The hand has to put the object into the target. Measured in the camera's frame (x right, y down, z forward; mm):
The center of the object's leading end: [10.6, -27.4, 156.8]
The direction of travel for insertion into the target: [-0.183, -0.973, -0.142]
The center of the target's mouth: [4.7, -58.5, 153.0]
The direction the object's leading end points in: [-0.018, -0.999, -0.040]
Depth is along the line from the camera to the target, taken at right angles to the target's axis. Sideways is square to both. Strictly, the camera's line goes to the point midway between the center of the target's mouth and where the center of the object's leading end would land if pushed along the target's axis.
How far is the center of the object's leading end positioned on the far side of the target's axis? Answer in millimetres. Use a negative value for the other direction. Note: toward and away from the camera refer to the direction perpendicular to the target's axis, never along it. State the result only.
-1
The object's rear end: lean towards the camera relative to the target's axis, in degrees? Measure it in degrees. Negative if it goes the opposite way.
7
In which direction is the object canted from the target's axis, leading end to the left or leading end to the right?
Right
